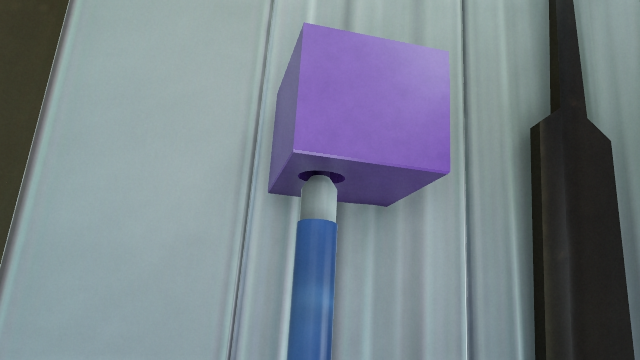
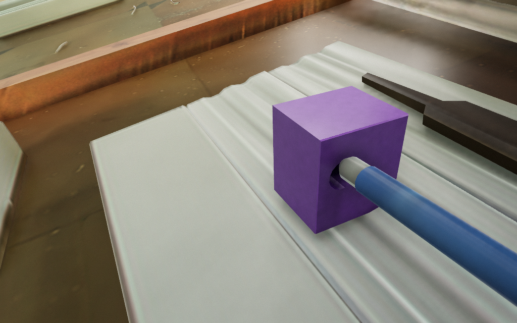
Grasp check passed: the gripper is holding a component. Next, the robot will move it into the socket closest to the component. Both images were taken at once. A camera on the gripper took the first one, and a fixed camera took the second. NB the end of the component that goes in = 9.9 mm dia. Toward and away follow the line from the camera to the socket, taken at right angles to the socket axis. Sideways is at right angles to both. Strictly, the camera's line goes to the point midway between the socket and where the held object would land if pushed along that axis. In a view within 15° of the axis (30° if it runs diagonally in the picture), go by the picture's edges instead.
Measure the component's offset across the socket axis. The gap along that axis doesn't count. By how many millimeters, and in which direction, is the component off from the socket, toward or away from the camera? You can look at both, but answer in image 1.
6.4 mm toward the camera

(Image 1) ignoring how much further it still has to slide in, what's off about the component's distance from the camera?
it's too close

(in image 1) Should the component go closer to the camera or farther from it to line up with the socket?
Farther

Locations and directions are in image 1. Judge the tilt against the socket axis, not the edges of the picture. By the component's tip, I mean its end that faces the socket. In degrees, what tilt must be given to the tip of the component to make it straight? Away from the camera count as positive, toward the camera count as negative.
-4°
